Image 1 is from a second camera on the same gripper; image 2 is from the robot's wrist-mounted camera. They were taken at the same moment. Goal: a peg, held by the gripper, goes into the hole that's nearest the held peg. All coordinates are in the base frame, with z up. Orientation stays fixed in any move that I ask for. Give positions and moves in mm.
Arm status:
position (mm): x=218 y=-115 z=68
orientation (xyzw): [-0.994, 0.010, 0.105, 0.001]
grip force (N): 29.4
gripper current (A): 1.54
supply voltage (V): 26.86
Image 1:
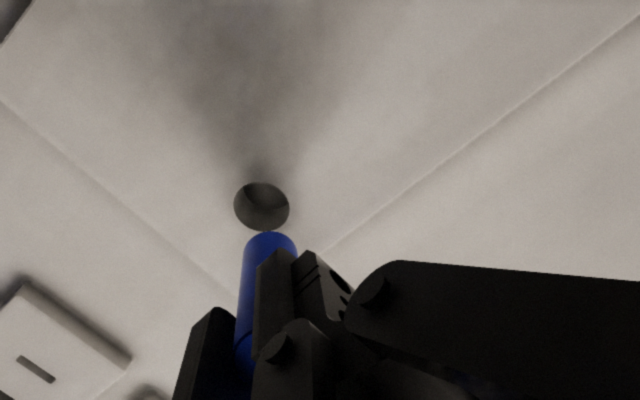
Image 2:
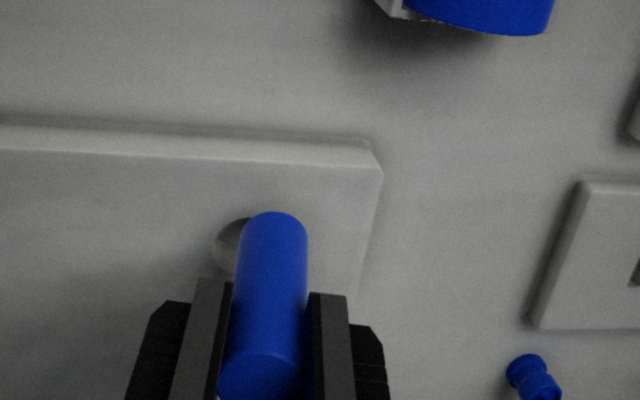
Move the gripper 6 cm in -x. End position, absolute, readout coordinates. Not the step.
x=158 y=-115 z=68
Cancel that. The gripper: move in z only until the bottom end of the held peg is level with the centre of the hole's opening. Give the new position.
x=218 y=-115 z=57
